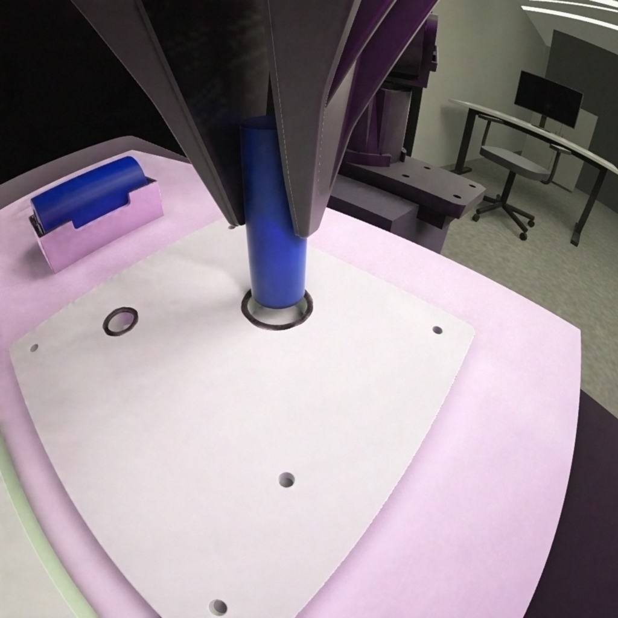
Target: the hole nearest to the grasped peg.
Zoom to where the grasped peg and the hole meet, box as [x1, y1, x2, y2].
[160, 140, 440, 420]
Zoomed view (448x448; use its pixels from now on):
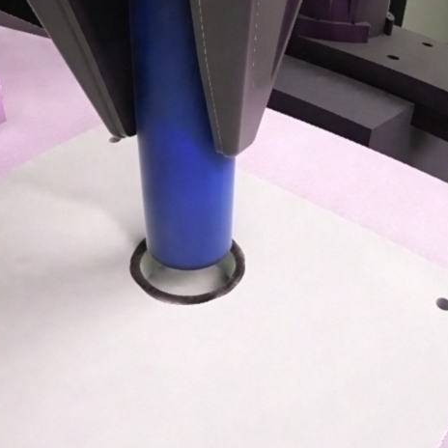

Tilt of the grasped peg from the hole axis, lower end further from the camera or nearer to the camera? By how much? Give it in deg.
1° further

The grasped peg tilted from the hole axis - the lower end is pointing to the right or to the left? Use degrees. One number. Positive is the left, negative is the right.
-1

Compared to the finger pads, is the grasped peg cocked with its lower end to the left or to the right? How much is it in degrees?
0°

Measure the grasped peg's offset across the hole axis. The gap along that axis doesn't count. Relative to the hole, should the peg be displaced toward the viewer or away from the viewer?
Toward the viewer

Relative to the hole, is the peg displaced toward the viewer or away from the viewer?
Away from the viewer
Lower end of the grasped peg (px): (189, 242)
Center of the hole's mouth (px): (187, 261)
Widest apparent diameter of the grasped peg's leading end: 85 px
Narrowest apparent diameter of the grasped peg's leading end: 56 px
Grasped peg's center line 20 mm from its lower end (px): (187, 151)
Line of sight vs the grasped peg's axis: 49°
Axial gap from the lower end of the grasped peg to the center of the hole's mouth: 2.7 mm
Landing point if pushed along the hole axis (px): (189, 253)
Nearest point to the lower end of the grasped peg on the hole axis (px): (187, 250)
